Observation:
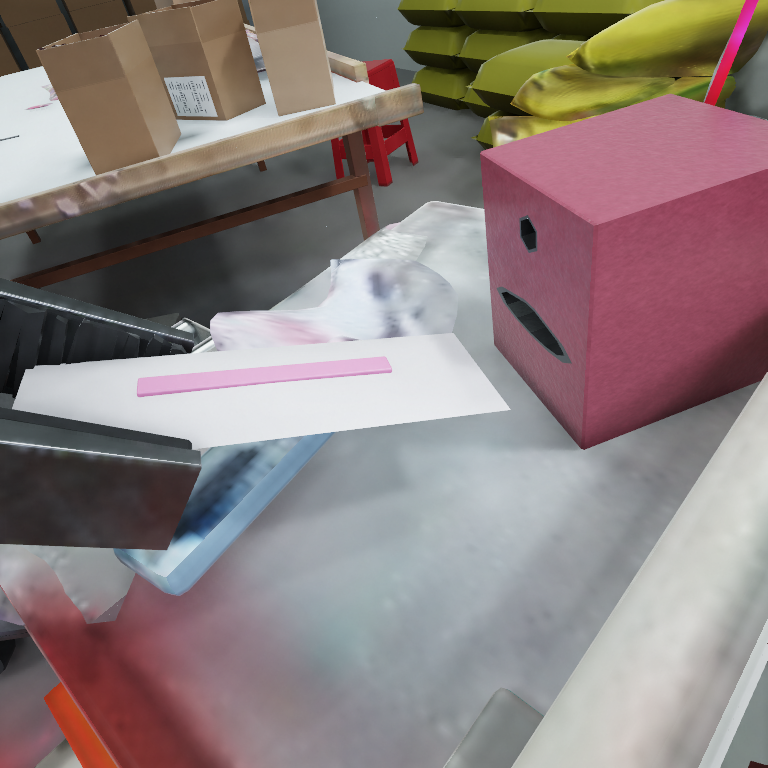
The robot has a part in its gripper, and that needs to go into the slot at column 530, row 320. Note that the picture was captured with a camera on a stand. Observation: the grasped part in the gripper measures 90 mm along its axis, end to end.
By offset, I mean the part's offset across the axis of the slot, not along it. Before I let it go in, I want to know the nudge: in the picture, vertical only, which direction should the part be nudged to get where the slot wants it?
Up
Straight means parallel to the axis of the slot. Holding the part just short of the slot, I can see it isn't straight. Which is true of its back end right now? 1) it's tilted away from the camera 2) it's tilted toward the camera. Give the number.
2
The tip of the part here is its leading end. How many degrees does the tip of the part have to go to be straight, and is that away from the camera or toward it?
10.2°, toward the camera
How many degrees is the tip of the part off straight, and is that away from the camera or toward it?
10.2°, away from the camera
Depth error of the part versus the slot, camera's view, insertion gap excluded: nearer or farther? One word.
nearer
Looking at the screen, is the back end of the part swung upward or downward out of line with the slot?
upward
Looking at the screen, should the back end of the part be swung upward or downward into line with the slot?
downward
